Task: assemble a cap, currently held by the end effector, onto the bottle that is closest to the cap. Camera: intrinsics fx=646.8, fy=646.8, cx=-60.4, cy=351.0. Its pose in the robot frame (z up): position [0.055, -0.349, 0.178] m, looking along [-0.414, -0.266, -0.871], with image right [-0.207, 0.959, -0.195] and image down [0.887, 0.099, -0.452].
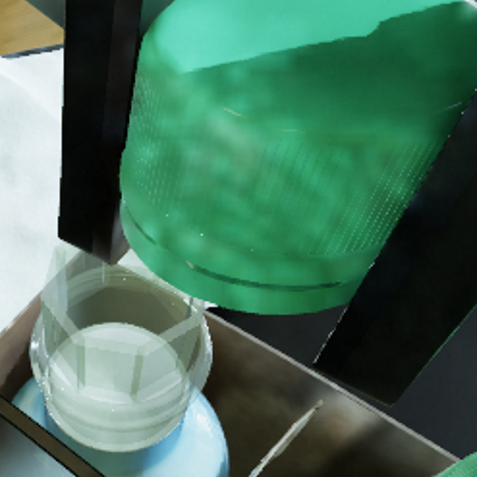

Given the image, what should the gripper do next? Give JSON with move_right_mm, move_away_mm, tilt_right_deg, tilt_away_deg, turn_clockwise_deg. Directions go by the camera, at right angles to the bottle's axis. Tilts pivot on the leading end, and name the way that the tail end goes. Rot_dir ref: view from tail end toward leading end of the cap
{"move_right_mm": -11.6, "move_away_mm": 0.4, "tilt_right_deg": -1, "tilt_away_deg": -10, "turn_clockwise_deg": 0}

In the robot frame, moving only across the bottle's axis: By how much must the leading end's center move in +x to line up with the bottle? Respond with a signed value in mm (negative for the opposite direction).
-1.8

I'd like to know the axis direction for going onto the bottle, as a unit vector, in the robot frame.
[0.00, 0.00, -1.00]

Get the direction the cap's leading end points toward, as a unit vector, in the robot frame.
[0.18, -0.04, -0.98]

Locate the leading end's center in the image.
(252, 216)

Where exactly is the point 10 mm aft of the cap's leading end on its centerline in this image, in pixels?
(284, 127)

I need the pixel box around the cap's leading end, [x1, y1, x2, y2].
[120, 138, 399, 316]

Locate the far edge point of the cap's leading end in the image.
(263, 139)

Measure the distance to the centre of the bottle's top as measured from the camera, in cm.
8.4 cm

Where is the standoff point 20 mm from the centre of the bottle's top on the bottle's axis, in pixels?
(134, 171)

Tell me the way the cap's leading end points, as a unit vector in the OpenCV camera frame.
[0.12, 0.60, 0.79]

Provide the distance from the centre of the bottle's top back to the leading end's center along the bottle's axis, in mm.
16.0 mm

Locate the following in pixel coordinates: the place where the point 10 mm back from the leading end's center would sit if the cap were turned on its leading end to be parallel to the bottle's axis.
(280, 141)

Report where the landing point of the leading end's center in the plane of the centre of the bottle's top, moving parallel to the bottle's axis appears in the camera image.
(222, 302)
